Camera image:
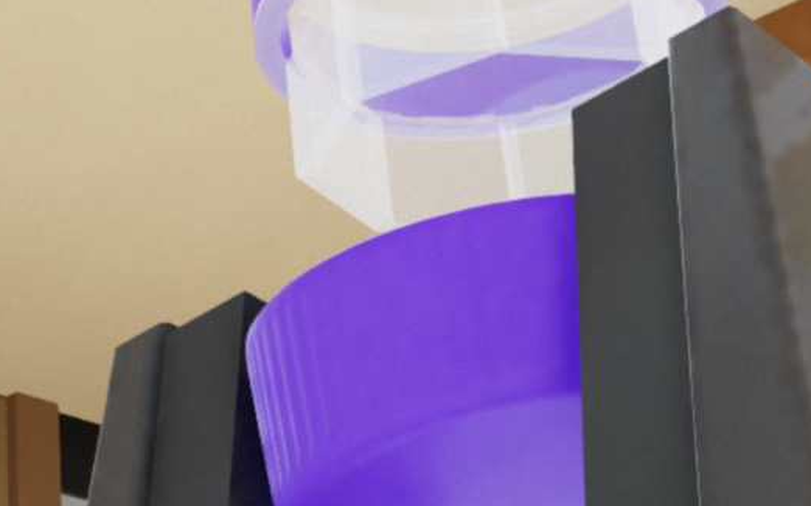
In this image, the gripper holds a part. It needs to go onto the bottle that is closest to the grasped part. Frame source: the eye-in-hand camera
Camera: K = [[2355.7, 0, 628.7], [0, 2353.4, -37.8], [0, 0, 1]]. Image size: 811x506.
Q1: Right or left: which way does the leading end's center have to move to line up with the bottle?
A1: right
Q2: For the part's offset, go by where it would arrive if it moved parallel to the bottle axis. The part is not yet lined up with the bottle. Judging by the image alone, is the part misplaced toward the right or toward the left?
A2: Toward the left
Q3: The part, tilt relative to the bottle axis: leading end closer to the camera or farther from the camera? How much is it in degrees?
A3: closer, 1 degree
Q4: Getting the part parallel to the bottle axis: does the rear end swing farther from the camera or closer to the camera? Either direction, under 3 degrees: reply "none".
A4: none
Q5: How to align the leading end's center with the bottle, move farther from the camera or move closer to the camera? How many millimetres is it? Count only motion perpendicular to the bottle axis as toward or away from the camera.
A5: closer, 5 mm
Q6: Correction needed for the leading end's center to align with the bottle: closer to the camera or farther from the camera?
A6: closer
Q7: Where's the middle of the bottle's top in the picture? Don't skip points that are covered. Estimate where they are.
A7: (511, 145)
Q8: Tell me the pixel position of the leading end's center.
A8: (503, 307)
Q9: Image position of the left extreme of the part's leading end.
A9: (247, 358)
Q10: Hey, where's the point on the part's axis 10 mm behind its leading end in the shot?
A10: (532, 457)
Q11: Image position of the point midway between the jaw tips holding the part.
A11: (517, 286)
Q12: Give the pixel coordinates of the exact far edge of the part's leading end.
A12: (517, 396)
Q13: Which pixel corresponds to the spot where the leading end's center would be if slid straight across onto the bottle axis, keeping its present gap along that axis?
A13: (529, 272)
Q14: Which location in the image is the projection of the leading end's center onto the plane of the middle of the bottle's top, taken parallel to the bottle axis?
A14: (486, 183)
